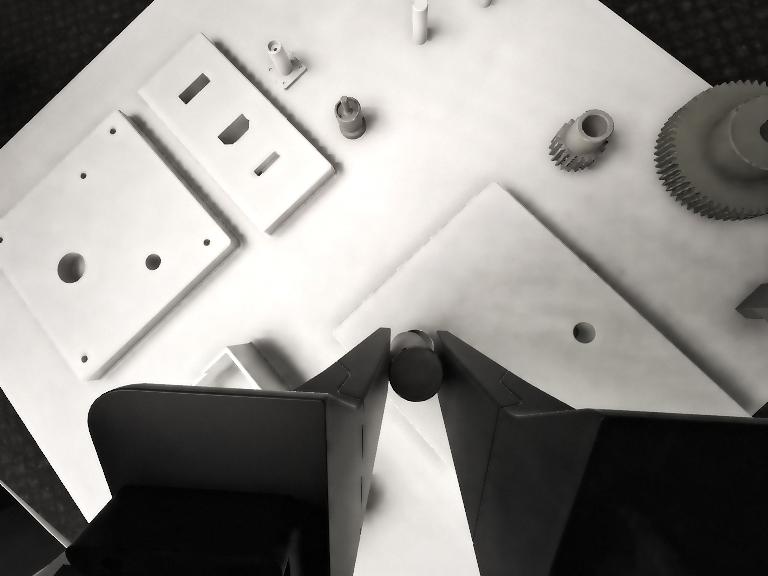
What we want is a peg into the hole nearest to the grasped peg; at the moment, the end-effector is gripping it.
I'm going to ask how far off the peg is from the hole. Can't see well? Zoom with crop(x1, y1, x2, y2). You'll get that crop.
crop(340, 280, 450, 390)
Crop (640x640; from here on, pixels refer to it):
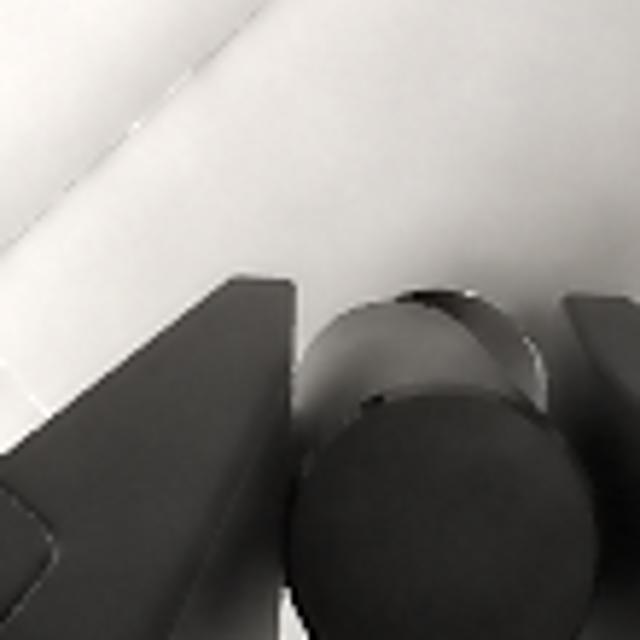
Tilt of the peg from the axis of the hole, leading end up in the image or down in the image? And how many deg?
Up, 2.3°
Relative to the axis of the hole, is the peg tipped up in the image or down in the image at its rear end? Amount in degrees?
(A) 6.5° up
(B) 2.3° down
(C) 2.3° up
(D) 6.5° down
B
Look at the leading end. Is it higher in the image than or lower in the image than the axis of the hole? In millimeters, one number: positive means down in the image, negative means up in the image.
0.2
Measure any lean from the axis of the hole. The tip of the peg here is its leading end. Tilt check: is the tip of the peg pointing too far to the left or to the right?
left
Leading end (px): (394, 404)
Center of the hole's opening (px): (438, 398)
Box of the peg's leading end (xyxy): [290, 300, 498, 509]
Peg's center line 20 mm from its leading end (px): (408, 448)
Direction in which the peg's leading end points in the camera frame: [0.03, 0.06, 1.00]
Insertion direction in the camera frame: [0.11, 0.10, 0.99]
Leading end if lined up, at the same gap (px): (438, 401)
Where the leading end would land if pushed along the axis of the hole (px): (395, 400)
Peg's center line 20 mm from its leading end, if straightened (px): (385, 435)
